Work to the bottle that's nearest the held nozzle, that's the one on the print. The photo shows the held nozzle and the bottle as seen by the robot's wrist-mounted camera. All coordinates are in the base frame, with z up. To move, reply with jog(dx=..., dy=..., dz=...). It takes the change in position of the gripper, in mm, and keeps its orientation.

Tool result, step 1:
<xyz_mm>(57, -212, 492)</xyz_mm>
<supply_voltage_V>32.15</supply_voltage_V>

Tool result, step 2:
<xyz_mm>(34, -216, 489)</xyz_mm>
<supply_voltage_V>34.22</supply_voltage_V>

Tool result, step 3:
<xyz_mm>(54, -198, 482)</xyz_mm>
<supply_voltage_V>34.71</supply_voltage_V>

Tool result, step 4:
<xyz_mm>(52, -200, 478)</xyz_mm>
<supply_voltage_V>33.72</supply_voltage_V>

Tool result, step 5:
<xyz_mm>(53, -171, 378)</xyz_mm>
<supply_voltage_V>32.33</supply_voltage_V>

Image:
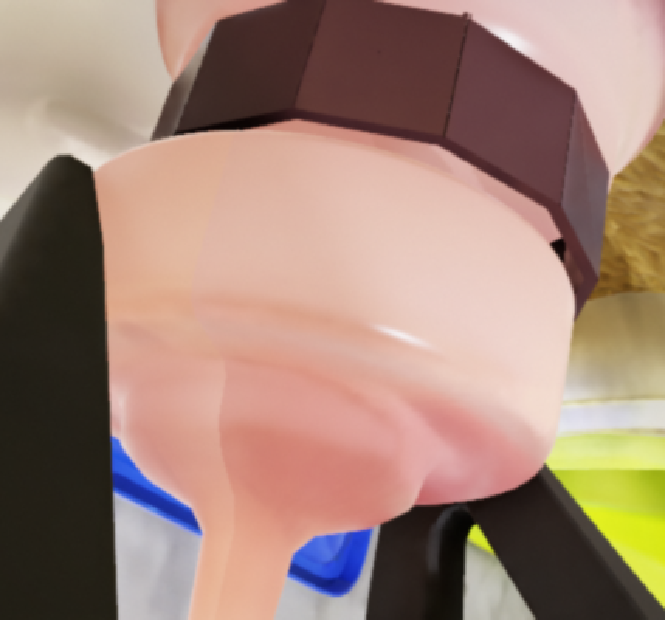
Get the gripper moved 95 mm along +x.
jog(dx=95, dy=0, dz=0)
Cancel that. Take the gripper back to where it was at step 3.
jog(dx=1, dy=-27, dz=104)
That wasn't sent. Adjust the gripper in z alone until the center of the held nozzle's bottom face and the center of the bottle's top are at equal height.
jog(dx=0, dy=0, dz=-2)
